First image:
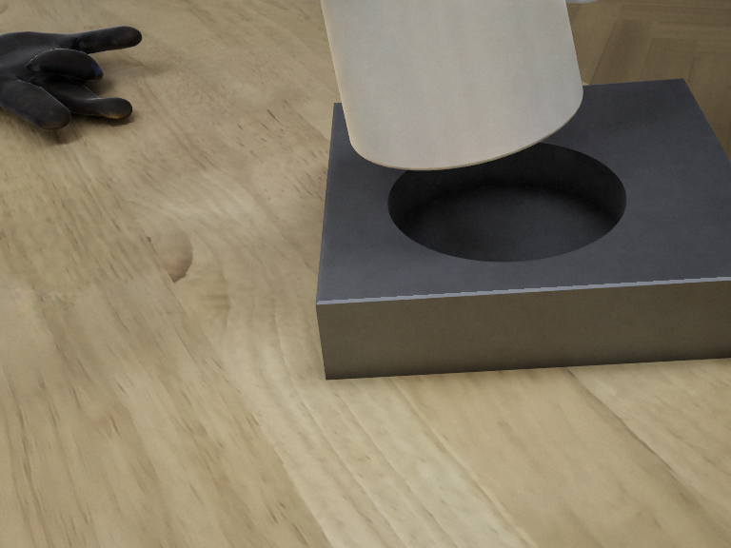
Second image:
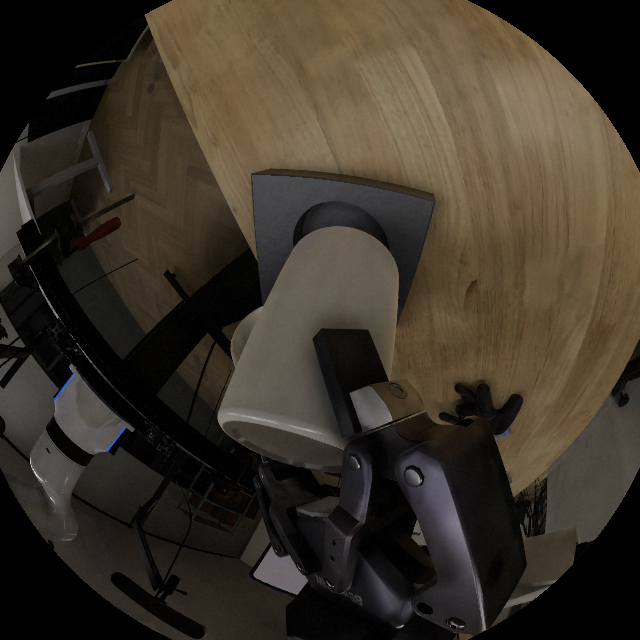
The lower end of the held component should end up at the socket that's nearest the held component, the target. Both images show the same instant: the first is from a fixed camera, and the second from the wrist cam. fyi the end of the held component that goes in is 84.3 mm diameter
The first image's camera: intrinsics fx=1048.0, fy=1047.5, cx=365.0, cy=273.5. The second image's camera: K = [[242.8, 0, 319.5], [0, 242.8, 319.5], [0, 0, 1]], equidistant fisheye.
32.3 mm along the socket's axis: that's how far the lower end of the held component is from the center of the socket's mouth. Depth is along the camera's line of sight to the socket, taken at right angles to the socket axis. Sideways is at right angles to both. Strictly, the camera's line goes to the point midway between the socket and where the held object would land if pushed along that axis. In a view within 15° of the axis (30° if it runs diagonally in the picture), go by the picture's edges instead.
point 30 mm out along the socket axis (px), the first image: (504,123)
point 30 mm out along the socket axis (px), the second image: (326,265)
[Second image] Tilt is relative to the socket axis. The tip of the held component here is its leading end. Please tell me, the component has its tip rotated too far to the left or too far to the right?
Too far to the left.
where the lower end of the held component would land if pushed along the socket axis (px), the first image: (467,191)
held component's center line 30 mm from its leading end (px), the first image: (448,35)
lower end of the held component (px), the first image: (464,113)
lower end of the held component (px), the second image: (342,277)
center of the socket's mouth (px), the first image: (505,196)
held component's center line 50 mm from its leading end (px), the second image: (329,323)
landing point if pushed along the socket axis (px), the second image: (353,259)
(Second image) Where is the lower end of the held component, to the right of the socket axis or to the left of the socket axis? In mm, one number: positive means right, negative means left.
15
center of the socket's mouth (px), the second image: (338,250)
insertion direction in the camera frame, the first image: [0.08, 0.82, 0.57]
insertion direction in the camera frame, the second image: [0.37, -0.62, 0.69]
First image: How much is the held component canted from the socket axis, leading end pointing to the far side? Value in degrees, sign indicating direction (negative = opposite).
-1
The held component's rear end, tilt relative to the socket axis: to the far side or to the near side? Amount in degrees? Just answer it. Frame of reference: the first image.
far side, 1 degree
